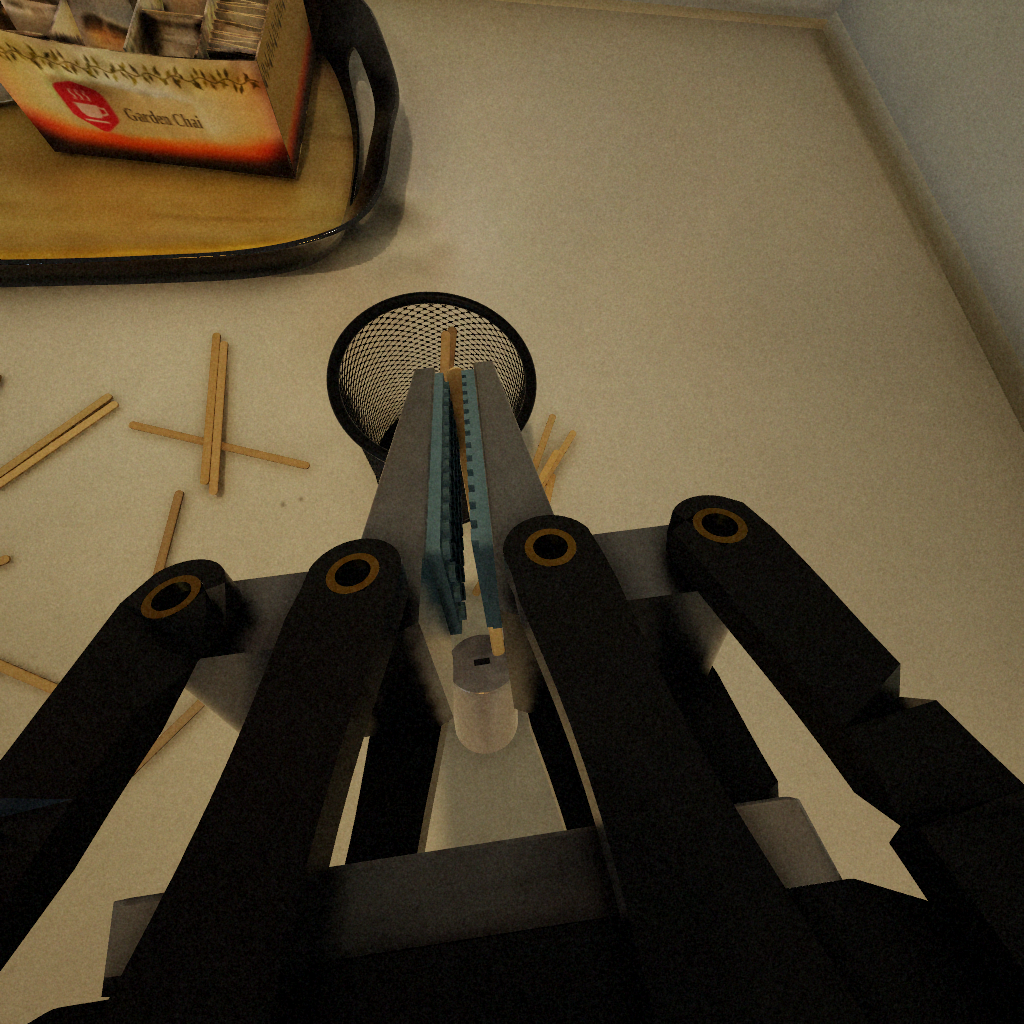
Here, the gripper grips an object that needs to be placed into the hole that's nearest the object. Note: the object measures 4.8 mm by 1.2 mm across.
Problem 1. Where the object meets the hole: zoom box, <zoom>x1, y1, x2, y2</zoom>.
<zoom>440, 600, 540, 700</zoom>
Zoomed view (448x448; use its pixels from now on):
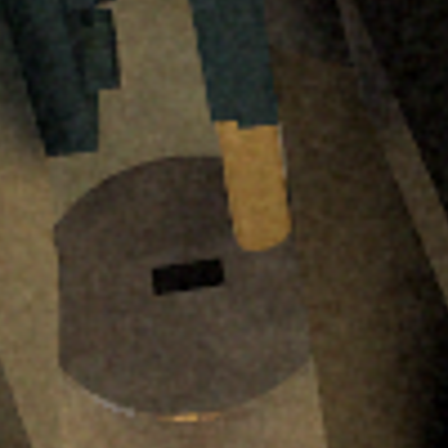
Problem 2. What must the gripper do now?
Tilt the object's tail end 4.2° right, pivoting on its leading end. Roll it 5.7° clockwise, as seen from its tail end. Move the object 7.0 mm left and 7.0 mm to the far side. Then slide it straight in.
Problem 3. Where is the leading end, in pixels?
(264, 244)
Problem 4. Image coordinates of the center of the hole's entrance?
(188, 276)
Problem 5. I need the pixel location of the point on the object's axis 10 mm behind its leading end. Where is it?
(253, 168)
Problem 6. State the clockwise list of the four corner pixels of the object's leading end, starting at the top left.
(237, 246), (288, 231), (292, 242), (241, 257)
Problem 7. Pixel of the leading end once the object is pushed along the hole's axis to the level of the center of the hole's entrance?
(268, 334)
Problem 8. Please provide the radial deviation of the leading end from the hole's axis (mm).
9.9
